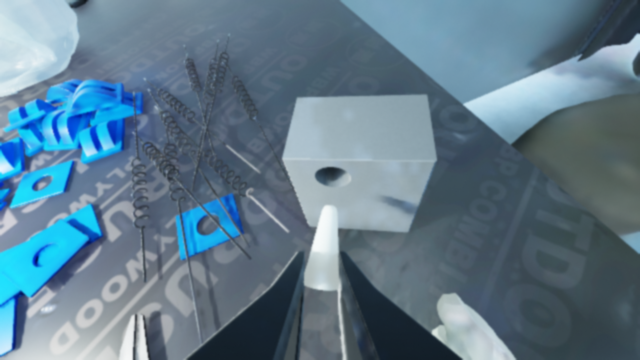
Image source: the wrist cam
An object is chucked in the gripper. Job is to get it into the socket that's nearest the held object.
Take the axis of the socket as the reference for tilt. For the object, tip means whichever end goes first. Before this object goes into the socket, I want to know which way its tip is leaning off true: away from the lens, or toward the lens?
Toward the lens
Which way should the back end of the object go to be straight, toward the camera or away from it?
Toward the camera, by 22.4°.
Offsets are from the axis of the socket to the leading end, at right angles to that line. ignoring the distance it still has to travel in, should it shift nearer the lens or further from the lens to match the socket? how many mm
nearer the lens, 2.5 mm
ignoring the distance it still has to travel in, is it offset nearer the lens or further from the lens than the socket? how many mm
further from the lens, 2.5 mm
